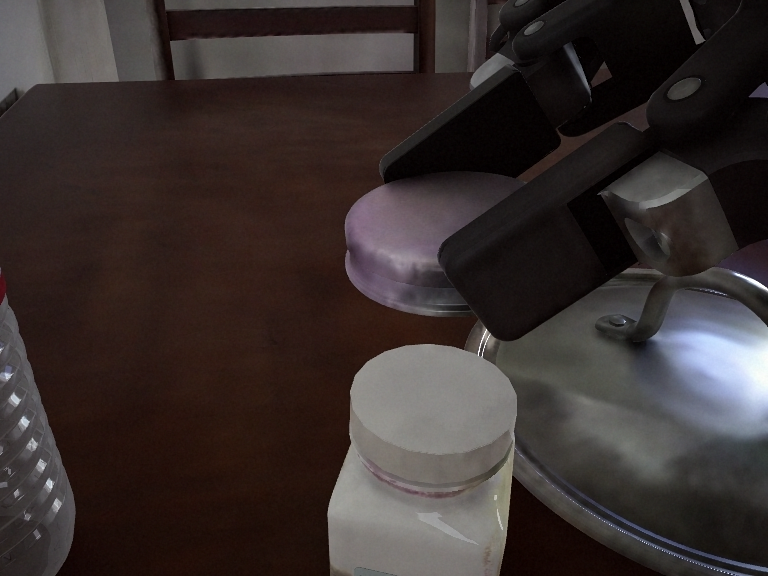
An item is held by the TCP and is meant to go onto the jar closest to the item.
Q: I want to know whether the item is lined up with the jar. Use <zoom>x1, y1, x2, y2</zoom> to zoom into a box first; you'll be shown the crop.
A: <zoom>270, 136, 710, 576</zoom>
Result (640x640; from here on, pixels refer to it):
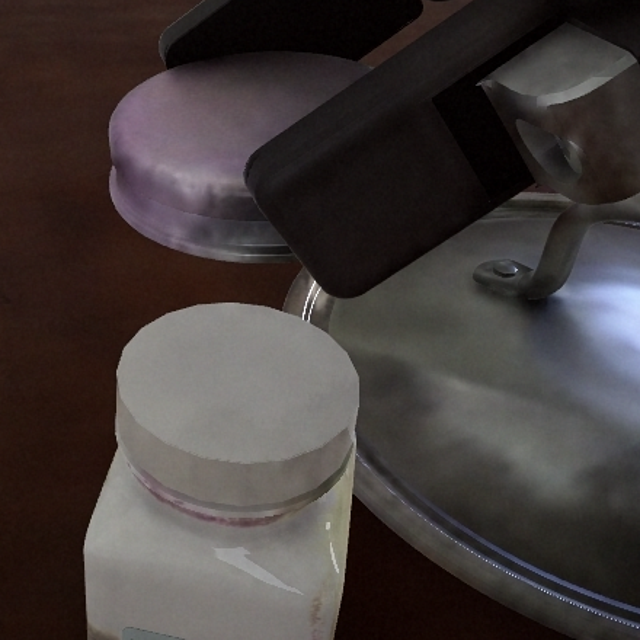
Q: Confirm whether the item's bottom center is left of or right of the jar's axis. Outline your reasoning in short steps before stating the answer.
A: Bottom at [266, 177], jar at [237, 374]
Gap along the axis ≈ 35.4 mm
Pushed straight on, it lands at [249, 371]
Its miss has a component of 11.3 px right
Scale that way ≈ 6.28 px/mm
Offset = 11.3 / 6.28 = 1.8 mm
So: right
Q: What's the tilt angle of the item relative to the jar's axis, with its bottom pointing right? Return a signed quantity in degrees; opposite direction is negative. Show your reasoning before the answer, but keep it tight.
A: Bottom at [266, 177]
10 mm back along its center line: [265, 112]
If it were straight, that would be at [272, 112]
The difference has a component of 7.2 px left
At about 7.42 px/mm, that's 7.2 / 7.42 = 1.0 mm
Its tail end leans asin(1.0 / 10) = 6° that way, so its bottom points right
So: 6
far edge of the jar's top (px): [244, 302]
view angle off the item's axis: 61°
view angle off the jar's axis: 50°
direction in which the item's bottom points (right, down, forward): [0.07, 0.86, 0.51]
